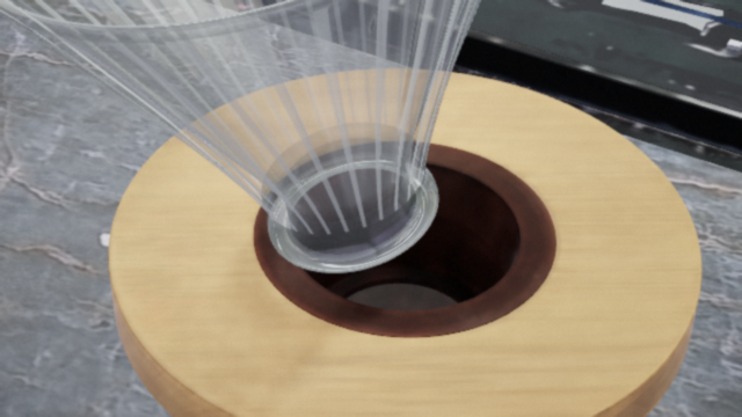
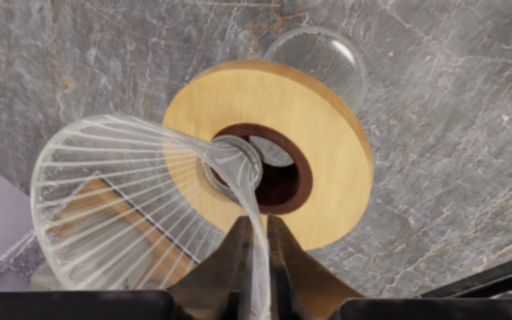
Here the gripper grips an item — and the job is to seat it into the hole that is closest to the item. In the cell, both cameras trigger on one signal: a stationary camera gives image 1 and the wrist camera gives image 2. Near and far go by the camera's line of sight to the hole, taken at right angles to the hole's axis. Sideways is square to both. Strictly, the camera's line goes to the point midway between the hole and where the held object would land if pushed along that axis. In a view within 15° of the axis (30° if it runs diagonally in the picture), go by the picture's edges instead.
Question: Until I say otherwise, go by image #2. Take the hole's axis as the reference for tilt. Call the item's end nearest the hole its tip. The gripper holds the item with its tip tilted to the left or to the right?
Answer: The tip is tilted to the right.

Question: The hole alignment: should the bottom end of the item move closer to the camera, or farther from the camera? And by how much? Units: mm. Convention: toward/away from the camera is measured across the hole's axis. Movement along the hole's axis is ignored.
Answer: 6.5 mm farther

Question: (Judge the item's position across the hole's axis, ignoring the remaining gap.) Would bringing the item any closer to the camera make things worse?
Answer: Yes

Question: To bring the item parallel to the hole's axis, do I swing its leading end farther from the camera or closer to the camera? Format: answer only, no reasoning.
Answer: Closer
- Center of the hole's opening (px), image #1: (404, 231)
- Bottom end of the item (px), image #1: (354, 214)
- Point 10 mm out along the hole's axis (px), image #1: (406, 192)
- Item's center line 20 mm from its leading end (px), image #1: (330, 135)
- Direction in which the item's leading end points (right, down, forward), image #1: [0.21, 0.73, 0.65]
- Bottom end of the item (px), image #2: (232, 165)
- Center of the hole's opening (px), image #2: (257, 172)
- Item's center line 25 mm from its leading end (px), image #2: (210, 185)
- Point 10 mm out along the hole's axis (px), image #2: (250, 183)
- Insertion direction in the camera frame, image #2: [0.35, -0.56, 0.75]
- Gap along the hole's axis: 12.9 mm
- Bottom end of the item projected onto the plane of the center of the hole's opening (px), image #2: (241, 151)
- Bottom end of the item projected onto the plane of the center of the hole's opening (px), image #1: (353, 264)

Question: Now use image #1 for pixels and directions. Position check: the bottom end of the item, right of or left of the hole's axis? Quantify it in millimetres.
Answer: 10.1 mm left
